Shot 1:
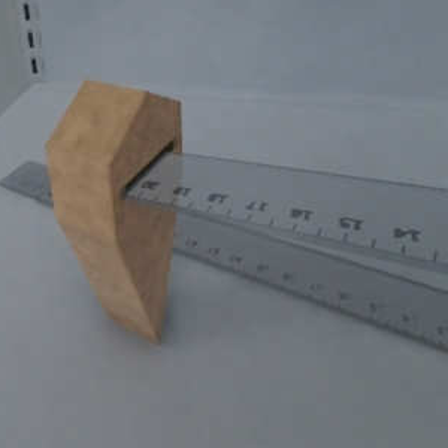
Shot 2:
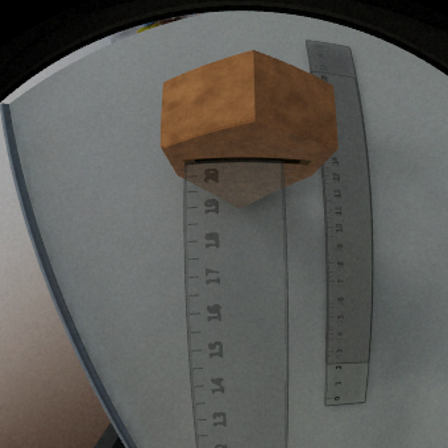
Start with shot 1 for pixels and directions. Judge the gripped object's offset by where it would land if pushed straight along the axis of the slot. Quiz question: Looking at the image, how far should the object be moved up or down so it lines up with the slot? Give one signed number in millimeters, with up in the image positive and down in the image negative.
+2.7 mm
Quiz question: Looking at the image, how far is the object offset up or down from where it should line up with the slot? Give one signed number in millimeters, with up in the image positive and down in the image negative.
-2.7 mm
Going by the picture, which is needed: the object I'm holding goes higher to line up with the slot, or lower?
higher
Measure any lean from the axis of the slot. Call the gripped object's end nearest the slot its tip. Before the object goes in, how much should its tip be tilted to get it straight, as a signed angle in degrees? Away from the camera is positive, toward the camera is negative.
-5°
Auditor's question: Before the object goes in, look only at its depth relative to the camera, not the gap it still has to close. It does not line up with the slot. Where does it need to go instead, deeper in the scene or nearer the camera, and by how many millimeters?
Deeper in the scene, 2.8 mm
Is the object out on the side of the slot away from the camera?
No
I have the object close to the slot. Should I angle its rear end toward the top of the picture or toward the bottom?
Bottom
